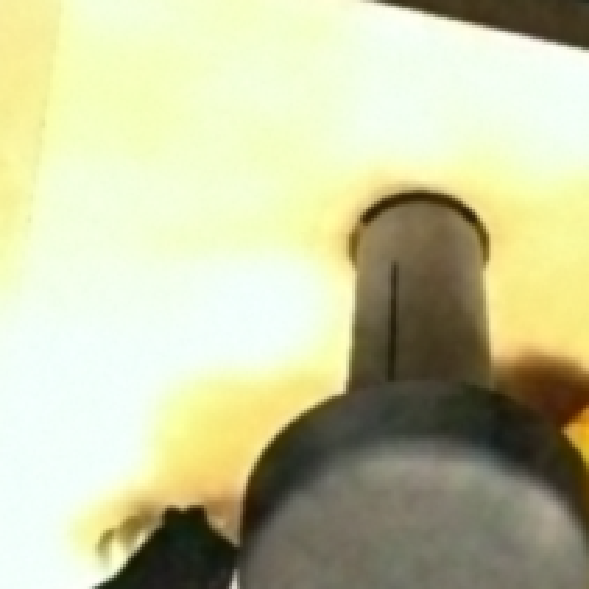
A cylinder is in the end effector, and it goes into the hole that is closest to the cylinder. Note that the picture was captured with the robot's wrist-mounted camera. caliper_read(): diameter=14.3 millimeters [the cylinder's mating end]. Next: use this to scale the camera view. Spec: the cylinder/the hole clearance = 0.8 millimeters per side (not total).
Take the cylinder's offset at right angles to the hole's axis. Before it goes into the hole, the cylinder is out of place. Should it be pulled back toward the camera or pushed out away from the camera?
Pushed out
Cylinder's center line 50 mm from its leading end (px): [420, 555]
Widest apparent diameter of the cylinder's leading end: 124 px
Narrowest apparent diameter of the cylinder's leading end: 104 px
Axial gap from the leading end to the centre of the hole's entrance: 3.4 mm
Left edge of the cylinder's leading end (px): [357, 253]
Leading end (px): [419, 253]
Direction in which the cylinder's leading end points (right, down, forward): [-0.01, -0.57, 0.82]
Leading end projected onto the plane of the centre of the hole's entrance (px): [419, 235]

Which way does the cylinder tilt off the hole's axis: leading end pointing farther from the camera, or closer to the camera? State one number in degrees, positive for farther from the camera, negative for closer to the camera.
3

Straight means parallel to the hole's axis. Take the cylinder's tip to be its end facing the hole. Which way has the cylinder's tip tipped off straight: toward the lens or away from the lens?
Away from the lens, by 3°.
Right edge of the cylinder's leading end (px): [482, 253]
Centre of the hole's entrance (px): [419, 249]
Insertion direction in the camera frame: [-0.01, -0.61, 0.79]
